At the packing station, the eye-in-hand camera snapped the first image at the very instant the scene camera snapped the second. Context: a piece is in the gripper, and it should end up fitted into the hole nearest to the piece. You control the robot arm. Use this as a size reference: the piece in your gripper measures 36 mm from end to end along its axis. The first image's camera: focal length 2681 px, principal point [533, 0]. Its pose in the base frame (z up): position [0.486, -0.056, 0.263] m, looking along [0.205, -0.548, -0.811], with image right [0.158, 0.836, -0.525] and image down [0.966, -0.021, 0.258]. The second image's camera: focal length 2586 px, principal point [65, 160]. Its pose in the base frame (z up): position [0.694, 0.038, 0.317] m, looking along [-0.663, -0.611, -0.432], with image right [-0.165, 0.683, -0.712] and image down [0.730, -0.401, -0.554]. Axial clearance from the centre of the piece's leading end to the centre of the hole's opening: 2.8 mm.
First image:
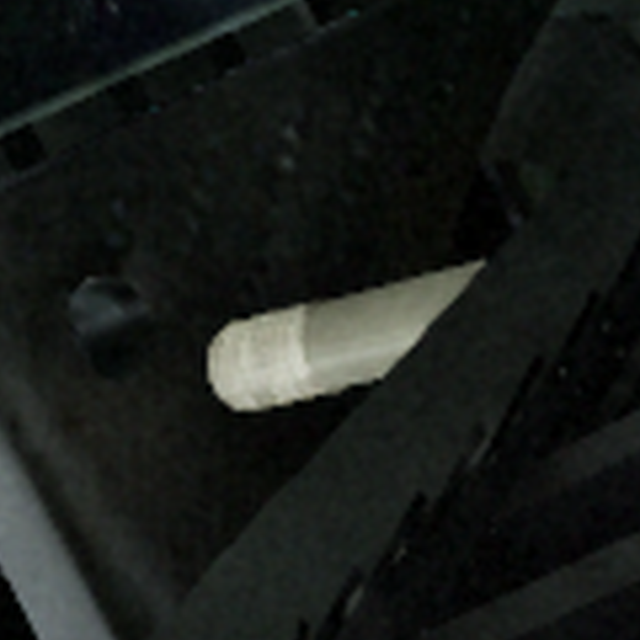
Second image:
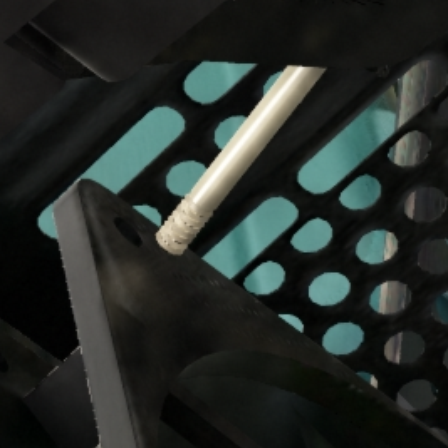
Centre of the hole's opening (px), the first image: [112, 328]
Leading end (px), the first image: [239, 367]
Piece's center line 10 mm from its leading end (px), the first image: [385, 331]
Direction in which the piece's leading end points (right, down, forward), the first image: [-0.61, 0.23, 0.75]
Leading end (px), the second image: [167, 246]
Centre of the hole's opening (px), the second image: [127, 232]
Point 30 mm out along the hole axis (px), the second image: [334, 42]
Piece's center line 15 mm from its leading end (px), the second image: [246, 144]
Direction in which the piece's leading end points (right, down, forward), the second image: [-0.52, 0.71, 0.48]
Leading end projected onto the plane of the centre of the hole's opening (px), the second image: [148, 263]
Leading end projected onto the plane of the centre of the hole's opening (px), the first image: [194, 389]
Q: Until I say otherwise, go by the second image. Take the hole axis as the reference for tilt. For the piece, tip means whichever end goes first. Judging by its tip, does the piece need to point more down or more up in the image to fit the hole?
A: up
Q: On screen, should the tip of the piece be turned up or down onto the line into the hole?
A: up
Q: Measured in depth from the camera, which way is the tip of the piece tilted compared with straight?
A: Away from the camera
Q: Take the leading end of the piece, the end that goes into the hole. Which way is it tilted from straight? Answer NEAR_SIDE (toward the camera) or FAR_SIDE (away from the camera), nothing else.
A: FAR_SIDE
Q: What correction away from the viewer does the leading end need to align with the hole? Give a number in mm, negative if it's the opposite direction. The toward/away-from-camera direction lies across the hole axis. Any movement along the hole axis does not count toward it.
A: 2.0
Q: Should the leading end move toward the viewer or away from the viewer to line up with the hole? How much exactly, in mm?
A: 2.0 mm away
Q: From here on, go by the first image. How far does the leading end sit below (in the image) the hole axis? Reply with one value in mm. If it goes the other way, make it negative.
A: 3.6
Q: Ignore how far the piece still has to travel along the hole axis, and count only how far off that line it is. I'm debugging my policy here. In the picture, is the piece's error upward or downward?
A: Downward
